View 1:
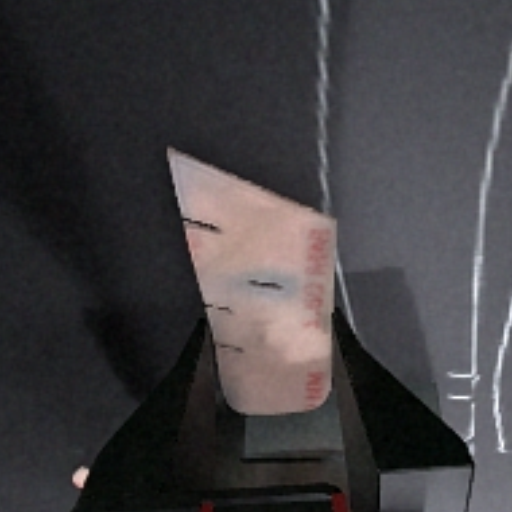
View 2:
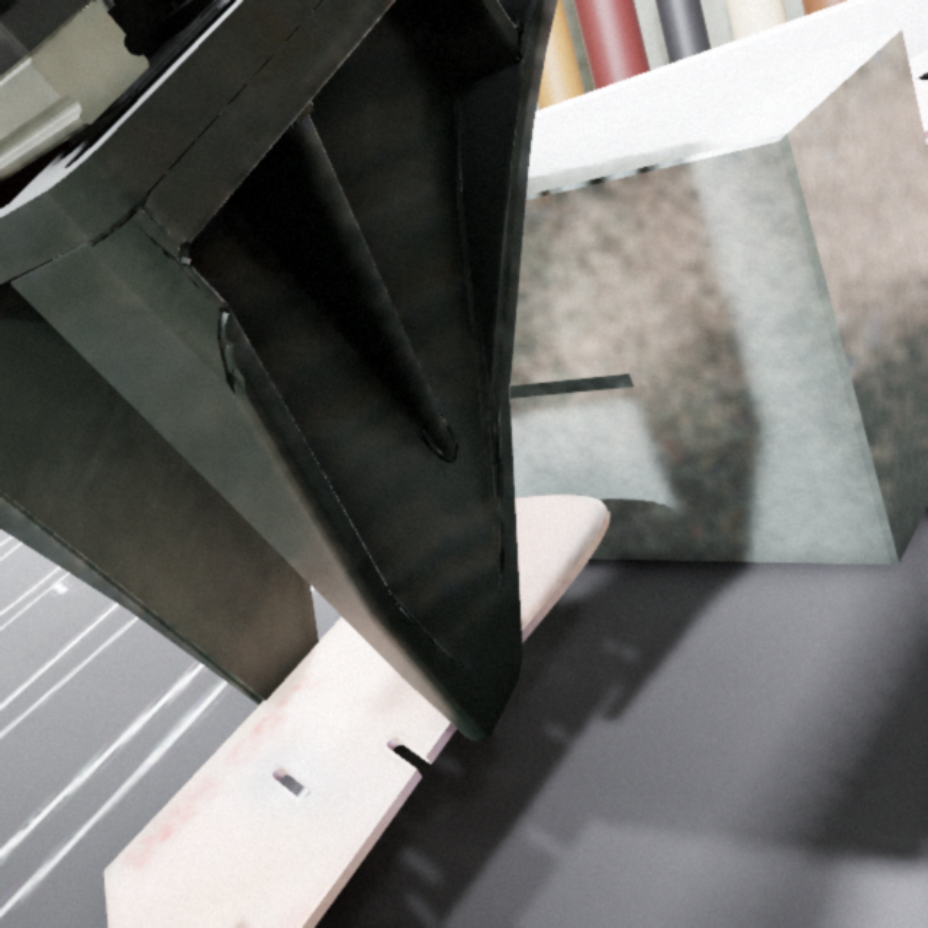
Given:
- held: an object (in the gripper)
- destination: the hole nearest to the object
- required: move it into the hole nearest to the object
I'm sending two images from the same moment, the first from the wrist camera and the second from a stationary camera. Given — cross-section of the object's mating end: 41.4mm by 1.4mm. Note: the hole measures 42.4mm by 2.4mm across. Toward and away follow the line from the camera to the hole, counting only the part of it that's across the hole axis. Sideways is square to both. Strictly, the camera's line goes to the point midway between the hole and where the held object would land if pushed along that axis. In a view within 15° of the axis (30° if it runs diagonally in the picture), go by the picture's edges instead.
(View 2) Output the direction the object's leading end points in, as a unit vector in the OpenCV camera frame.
[0.50, -0.58, 0.64]

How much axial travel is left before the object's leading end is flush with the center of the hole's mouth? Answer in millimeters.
12.8 mm

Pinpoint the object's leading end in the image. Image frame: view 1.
(282, 412)

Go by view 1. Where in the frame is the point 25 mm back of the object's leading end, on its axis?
(273, 368)

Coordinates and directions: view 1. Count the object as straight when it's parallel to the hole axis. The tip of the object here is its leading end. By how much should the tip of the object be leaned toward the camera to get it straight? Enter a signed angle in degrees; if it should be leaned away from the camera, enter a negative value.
-5°

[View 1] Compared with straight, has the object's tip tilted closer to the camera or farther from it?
Closer to the camera.

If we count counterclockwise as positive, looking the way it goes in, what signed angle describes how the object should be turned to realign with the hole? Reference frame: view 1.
-4°

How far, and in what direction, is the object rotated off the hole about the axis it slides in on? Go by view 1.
4 degrees counterclockwise

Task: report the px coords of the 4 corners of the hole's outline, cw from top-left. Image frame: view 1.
(239, 458), (346, 456), (346, 461), (239, 463)

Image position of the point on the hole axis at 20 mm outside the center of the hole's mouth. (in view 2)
(463, 449)

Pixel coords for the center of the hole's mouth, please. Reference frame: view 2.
(526, 390)

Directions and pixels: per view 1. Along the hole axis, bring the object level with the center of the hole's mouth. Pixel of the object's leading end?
(285, 429)

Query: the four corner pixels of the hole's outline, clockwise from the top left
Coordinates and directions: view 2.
(431, 394), (629, 373), (634, 386), (436, 405)

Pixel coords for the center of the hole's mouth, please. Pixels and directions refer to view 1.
(291, 459)

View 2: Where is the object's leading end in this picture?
(529, 500)

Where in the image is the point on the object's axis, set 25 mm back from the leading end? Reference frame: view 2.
(454, 598)

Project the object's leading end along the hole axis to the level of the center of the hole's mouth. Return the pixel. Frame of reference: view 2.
(566, 461)

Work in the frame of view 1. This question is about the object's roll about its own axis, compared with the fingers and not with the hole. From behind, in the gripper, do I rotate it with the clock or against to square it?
against

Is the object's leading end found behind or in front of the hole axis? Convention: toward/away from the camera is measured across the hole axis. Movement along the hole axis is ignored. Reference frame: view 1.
behind

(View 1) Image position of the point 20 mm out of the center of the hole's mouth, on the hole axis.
(286, 433)

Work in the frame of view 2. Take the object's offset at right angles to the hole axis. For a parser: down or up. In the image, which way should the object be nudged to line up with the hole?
up

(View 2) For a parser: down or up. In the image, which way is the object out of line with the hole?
down
